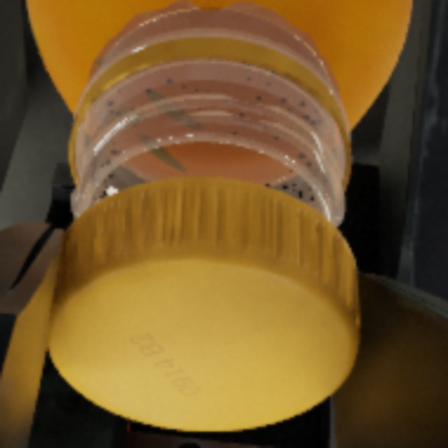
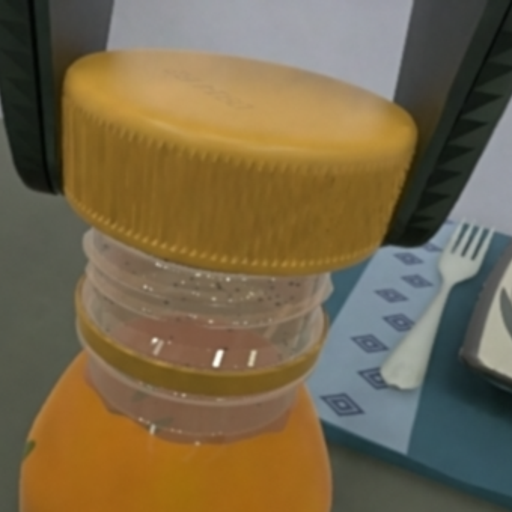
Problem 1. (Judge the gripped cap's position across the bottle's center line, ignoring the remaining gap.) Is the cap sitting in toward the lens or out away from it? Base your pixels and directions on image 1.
out
